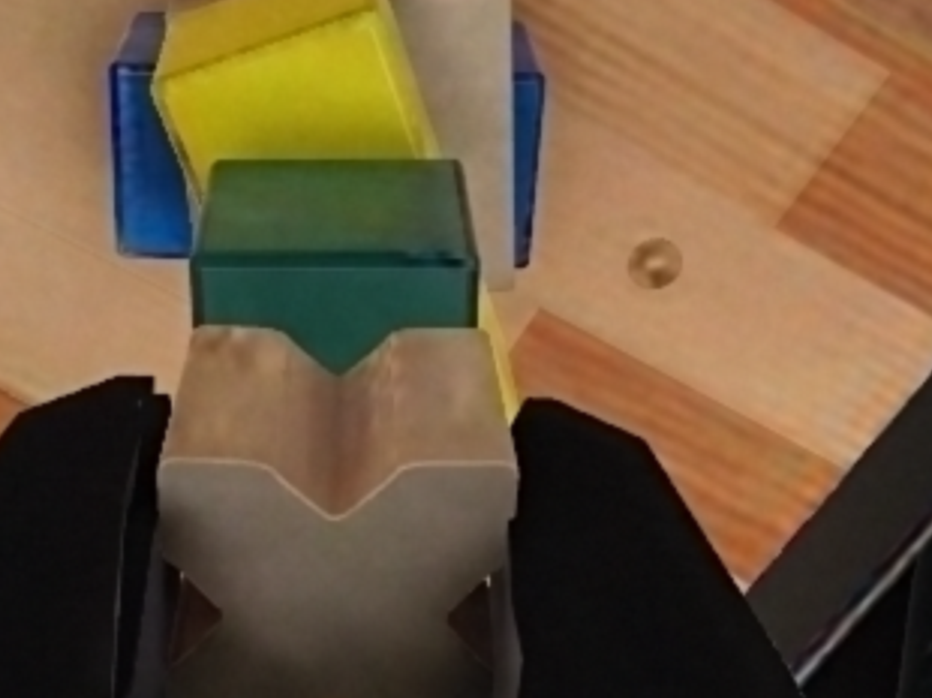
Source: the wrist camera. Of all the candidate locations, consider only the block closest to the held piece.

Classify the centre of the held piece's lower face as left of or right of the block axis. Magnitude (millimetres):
0.3 mm right

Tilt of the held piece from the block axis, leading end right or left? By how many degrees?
0 deg

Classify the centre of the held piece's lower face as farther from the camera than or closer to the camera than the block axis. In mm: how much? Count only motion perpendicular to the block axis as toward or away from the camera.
9.7 mm closer

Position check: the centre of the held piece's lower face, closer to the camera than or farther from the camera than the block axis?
Closer

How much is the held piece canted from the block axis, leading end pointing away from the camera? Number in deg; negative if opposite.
4
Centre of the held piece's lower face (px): (336, 460)
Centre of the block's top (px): (334, 385)
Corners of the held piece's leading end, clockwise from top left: (187, 321), (491, 326), (476, 590), (194, 584)
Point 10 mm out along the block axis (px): (334, 432)
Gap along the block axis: 31.8 mm
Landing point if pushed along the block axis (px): (338, 301)
